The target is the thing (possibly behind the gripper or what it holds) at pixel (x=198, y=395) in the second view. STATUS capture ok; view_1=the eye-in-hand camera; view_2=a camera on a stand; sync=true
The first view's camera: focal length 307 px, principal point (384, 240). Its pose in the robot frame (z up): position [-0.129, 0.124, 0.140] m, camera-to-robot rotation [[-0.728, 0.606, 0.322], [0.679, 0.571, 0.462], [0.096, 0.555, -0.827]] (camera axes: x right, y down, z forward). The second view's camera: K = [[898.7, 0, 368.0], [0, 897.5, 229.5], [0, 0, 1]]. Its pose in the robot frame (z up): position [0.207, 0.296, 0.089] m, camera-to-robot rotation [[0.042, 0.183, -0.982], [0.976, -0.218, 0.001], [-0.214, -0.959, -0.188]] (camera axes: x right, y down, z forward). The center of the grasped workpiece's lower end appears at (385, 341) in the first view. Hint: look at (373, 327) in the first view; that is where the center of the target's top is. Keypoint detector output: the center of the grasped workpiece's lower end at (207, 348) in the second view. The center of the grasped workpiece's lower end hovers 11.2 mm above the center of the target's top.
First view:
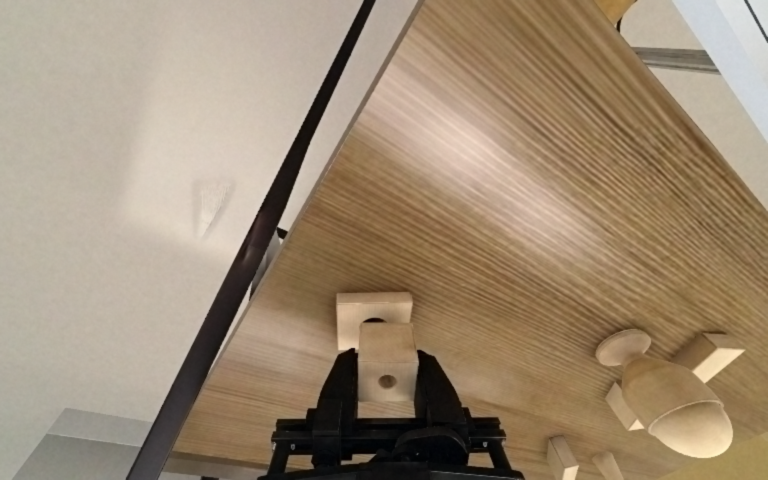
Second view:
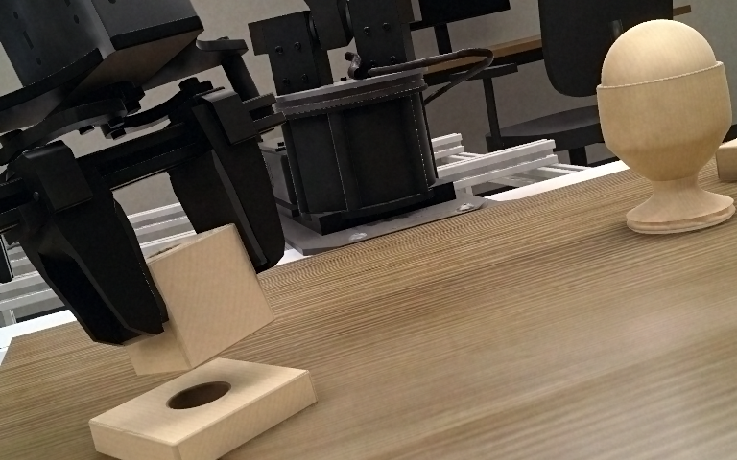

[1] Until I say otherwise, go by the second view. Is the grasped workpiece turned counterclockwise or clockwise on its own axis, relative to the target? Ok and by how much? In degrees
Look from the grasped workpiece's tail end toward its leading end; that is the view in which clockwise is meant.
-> Counterclockwise, 1 deg
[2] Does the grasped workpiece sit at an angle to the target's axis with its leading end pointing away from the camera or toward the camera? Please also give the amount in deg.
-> Toward, 5 deg
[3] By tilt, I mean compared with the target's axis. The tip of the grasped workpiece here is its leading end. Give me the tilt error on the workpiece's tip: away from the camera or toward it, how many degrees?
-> Toward the camera, 5°
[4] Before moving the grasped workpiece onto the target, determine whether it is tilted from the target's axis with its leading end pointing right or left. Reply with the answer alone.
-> Right
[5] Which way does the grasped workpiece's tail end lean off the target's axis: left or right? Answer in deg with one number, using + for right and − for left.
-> -9
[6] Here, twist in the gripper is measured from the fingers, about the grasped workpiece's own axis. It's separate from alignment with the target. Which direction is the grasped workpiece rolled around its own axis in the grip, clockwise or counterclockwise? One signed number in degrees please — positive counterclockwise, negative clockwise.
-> 0
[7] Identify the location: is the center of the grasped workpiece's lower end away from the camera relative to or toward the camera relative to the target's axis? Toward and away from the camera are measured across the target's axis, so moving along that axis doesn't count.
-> Away
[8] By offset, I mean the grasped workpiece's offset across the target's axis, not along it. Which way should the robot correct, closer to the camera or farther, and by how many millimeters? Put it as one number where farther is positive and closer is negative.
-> -3.5 mm
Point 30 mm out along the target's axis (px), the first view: (377, 370)
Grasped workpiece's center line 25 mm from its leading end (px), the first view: (387, 375)
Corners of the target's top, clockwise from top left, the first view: (335, 303), (413, 301), (406, 347), (337, 350)
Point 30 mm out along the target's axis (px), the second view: (170, 291)
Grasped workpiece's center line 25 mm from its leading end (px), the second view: (170, 265)
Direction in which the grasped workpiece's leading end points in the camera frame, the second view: [0.38, 0.92, 0.13]
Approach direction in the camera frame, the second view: [0.21, 0.96, 0.19]
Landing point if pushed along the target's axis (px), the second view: (217, 385)
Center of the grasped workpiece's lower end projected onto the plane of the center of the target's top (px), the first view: (383, 327)
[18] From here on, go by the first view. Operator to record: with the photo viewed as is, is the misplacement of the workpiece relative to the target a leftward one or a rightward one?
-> Rightward
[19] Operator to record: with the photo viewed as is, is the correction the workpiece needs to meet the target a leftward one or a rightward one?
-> Leftward
